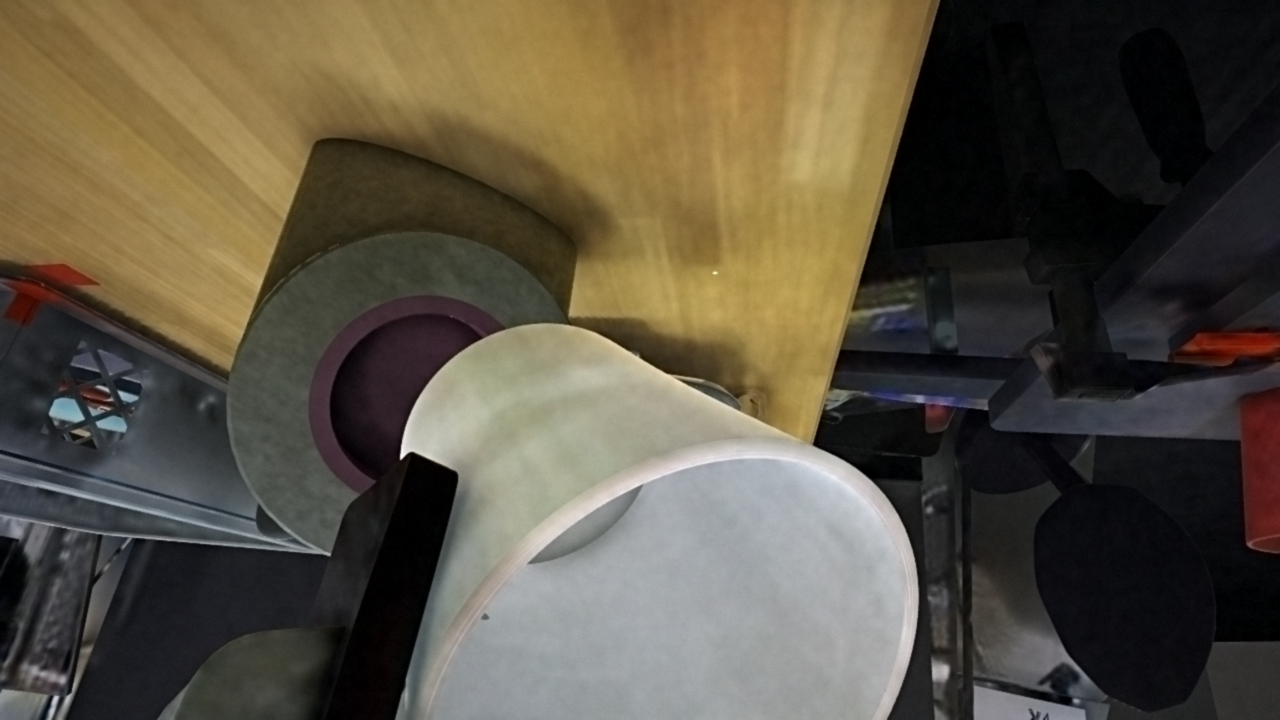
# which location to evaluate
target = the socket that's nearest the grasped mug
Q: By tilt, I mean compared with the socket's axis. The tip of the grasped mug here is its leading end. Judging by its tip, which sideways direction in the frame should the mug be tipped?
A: Left
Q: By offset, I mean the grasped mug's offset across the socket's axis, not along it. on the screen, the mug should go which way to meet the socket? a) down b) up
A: a
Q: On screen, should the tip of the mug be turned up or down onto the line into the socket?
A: down
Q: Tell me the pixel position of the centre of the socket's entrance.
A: (428, 403)
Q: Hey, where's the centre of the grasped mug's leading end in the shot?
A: (539, 450)
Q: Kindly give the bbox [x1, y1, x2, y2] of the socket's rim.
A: [330, 314, 515, 490]
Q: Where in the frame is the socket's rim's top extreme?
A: (424, 313)
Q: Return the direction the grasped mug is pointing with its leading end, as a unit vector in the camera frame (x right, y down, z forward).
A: [-0.38, -0.27, 0.89]
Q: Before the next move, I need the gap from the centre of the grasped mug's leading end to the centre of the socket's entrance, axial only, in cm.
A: 9.7 cm
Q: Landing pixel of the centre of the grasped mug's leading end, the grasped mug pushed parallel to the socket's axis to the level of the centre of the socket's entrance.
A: (448, 387)
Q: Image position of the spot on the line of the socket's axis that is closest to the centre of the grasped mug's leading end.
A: (510, 476)
